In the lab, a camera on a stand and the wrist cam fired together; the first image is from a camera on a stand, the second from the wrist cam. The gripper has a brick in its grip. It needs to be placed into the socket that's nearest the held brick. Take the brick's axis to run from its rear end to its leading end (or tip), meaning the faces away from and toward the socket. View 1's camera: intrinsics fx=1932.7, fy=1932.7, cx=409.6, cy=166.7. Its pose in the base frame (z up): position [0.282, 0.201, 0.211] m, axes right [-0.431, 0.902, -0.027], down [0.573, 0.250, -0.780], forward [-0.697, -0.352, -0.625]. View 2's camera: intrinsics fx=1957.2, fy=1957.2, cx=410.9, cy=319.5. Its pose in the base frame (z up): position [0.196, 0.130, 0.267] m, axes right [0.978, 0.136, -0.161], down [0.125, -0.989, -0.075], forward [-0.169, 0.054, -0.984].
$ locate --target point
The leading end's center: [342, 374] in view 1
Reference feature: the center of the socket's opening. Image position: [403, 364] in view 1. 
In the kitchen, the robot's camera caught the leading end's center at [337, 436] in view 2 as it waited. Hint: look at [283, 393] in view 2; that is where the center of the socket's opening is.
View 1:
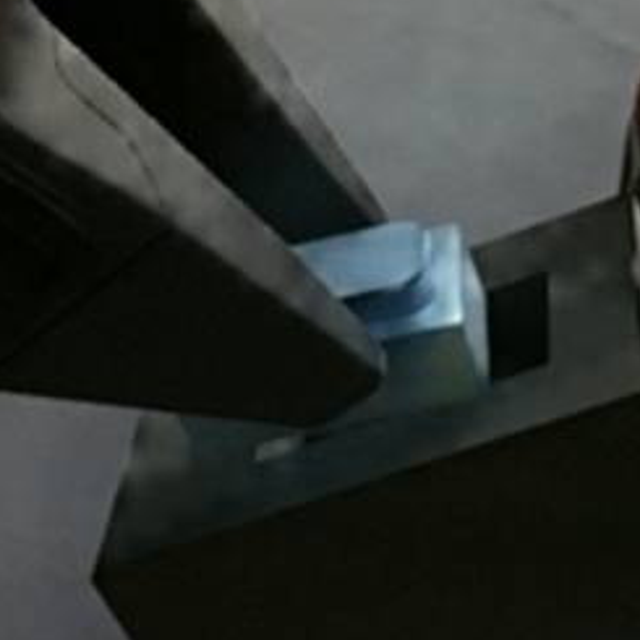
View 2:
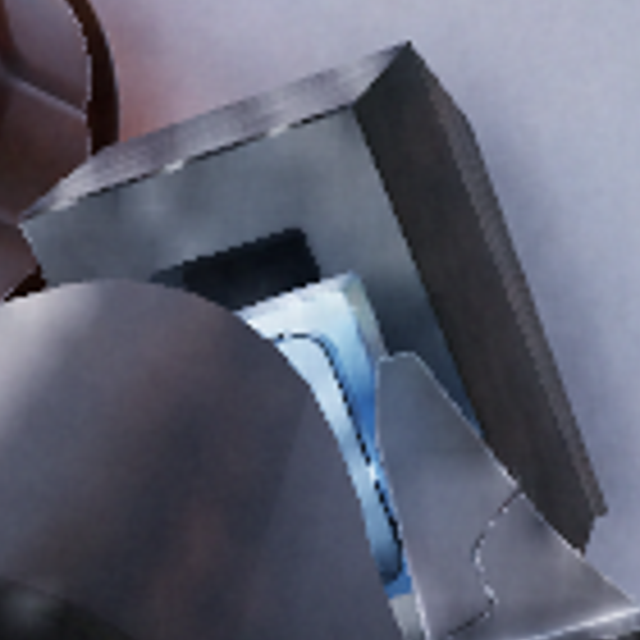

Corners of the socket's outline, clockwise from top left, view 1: [274, 365], [548, 269], [549, 363], [254, 463]
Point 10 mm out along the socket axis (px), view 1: [365, 292]
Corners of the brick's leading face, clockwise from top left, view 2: [213, 319], [357, 269], [460, 552], [318, 597]
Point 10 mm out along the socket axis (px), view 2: [257, 432]
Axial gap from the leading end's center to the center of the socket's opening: 4.9 mm
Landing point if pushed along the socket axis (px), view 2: [348, 417]
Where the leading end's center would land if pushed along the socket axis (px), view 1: [361, 409]
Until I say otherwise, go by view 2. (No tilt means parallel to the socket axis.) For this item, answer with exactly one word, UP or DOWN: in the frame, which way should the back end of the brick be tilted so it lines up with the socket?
DOWN
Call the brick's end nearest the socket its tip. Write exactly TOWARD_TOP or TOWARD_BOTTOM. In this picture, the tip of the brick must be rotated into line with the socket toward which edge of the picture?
TOWARD_TOP
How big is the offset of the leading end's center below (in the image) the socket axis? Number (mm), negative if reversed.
2.1
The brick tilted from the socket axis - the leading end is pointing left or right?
Left
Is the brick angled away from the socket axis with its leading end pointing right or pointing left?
Left
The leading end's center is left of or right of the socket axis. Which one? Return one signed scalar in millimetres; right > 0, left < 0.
7.1
